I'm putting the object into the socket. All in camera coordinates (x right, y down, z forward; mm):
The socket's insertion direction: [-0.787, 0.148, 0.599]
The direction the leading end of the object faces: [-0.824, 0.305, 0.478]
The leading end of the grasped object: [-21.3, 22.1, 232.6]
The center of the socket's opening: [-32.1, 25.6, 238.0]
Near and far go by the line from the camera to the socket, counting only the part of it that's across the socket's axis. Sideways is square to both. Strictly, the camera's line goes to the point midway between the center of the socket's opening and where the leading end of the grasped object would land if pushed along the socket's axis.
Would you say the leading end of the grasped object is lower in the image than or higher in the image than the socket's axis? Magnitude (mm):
1.7 mm higher
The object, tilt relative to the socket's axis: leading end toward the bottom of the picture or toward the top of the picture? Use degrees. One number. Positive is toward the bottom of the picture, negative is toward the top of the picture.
9.3
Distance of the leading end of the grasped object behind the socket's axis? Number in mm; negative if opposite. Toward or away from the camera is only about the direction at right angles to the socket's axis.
2.2
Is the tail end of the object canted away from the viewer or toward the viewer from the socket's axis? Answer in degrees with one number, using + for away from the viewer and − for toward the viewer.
7.0
